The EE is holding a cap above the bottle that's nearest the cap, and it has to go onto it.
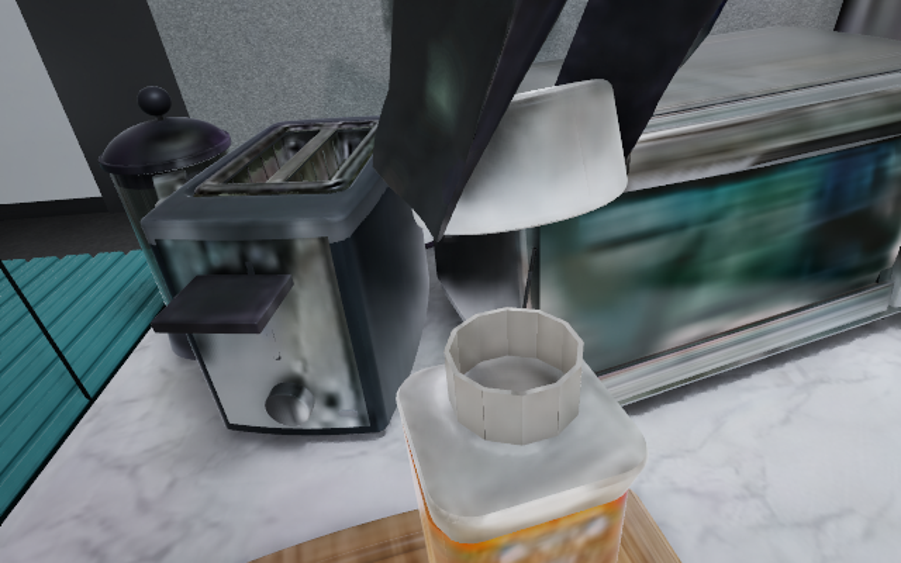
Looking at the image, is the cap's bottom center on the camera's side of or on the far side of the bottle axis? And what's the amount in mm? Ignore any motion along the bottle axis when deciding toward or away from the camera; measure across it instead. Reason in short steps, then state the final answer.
Bottom at (518, 204), bottle at (513, 346)
Gap along the axis ≈ 46.1 mm
Pushed straight on, it lands at (520, 377)
Its miss has a component of 30.3 px towards the camera
Scale that way ≈ 2.55 px/mm
Offset = 30.3 / 2.55 = 11.9 mm
Final answer: 11.9 mm to the camera's side

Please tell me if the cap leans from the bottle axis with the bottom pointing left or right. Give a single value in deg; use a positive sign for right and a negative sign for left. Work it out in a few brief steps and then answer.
Bottom at (518, 204)
10 mm back along its center line: (510, 155)
If it were straight, that would be at (518, 156)
The difference has a component of 7.8 px left
At about 5.19 px/mm, that's 7.8 / 5.19 = 1.5 mm
Its top leans asin(1.5 / 10) = 9° that way, so its bottom points right
Final answer: 9

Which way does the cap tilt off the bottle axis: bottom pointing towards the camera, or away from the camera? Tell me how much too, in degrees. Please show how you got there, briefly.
If it were straight, the cap would be seen about 66° from end-on
It's seen about 78° from end-on
Its top leans 78 - 66 = 12° away from the camera, so its bottom points towards the camera
Final answer: 12° towards

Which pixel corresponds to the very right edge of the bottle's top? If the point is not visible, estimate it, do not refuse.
(584, 346)

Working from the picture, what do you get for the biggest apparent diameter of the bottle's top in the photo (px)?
139

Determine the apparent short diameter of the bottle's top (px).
87

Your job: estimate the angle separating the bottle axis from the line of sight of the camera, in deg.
51

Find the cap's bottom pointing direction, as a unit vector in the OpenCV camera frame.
[0.20, 0.92, 0.32]

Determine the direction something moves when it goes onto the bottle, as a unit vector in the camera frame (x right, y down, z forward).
[0.07, 0.85, 0.52]

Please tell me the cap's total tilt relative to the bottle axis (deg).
14
